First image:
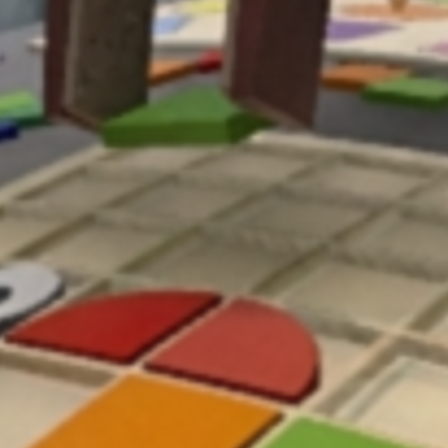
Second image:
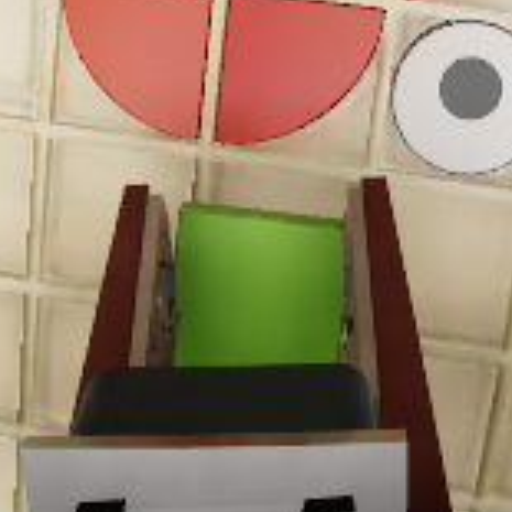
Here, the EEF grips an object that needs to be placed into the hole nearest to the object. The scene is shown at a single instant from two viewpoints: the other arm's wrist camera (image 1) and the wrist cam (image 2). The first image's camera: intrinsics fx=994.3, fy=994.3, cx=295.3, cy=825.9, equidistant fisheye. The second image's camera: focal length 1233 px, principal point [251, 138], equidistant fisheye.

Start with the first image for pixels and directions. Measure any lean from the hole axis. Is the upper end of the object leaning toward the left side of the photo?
Yes

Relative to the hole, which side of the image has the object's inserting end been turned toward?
Right

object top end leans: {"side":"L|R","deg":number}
{"side":"L","deg":4.1}
